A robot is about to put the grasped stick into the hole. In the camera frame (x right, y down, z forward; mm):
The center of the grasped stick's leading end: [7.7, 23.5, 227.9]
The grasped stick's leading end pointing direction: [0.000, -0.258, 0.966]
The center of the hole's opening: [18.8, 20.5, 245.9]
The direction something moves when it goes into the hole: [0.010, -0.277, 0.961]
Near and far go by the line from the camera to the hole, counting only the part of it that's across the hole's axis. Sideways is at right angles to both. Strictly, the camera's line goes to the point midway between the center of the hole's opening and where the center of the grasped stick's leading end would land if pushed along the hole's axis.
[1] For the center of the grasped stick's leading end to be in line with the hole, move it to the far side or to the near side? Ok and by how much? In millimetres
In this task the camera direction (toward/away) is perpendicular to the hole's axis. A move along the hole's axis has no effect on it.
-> 3.4 mm to the far side
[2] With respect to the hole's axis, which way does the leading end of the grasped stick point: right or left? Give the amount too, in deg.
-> 1° left
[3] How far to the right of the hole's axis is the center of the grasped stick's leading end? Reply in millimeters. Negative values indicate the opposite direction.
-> -10.6
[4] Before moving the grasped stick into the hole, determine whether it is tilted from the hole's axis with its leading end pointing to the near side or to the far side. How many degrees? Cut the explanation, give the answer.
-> 1° to the far side
